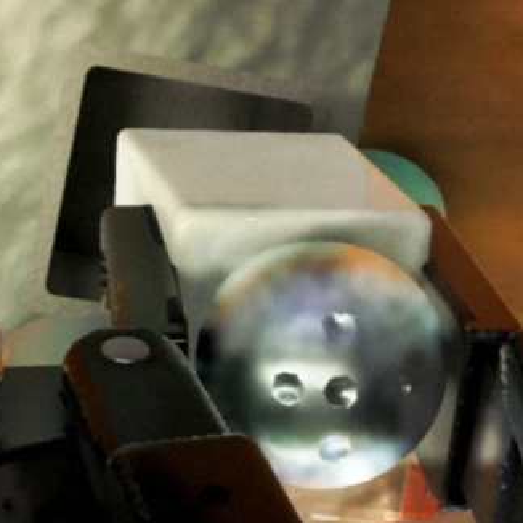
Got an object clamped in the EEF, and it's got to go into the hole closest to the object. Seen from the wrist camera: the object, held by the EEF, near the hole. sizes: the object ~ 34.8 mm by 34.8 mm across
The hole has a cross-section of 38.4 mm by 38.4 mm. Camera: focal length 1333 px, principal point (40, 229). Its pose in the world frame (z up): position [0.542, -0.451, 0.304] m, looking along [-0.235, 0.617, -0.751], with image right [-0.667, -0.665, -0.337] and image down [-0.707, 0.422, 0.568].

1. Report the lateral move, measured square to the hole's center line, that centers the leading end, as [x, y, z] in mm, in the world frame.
[5.5, 0.3, 0.2]
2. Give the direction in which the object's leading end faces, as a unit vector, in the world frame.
[-0.10, 0.54, -0.84]
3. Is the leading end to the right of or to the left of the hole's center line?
Right
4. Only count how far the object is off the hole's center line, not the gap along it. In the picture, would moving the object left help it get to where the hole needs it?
Yes
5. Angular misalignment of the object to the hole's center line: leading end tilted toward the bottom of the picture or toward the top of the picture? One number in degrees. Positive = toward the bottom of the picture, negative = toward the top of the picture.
+3
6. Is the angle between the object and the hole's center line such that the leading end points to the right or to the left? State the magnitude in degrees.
Right, 6 deg
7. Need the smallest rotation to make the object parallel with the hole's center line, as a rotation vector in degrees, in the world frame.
[3, -5, -3]
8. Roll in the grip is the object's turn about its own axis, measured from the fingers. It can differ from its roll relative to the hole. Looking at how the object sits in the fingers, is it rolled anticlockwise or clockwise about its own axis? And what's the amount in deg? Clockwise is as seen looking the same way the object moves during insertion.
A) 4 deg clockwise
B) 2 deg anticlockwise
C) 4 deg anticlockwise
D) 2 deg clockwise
D
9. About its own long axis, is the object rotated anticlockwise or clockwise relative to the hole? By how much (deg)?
Anticlockwise, 9 deg
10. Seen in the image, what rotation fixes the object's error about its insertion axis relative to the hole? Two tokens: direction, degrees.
clockwise 9
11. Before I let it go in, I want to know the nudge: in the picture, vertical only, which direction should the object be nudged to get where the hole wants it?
Up
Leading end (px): (225, 243)
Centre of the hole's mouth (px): (178, 199)
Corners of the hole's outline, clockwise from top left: (87, 63), (315, 105), (264, 327), (43, 293)
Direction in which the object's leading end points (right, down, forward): [-0.01, -0.17, 0.98]
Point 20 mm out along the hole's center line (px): (207, 225)
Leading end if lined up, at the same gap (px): (200, 219)
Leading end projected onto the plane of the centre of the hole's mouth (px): (202, 221)
